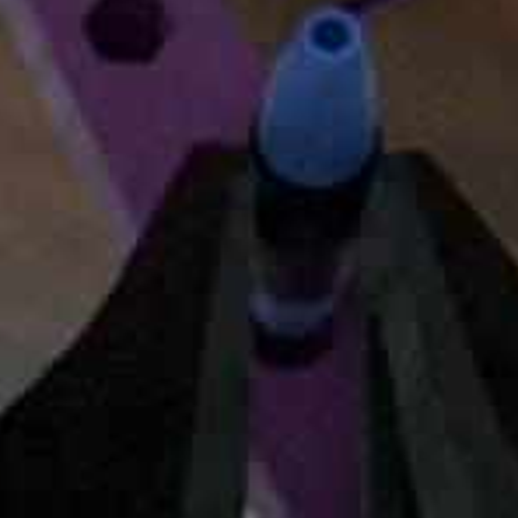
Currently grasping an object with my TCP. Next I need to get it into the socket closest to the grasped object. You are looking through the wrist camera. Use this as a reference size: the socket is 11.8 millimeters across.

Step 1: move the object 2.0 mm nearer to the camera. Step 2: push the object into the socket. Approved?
Yes. It's already straight, so go ahead.
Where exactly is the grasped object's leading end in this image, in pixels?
x=290, y=297
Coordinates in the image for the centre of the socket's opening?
x=286, y=316
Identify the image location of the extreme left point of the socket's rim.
x=230, y=308
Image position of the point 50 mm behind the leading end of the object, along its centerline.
x=326, y=63
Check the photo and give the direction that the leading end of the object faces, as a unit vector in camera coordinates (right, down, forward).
[-0.08, 0.51, 0.86]
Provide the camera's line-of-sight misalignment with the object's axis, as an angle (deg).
19°
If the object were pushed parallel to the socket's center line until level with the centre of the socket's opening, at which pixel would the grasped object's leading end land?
x=290, y=298
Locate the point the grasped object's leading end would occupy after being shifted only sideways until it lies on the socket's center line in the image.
x=286, y=315
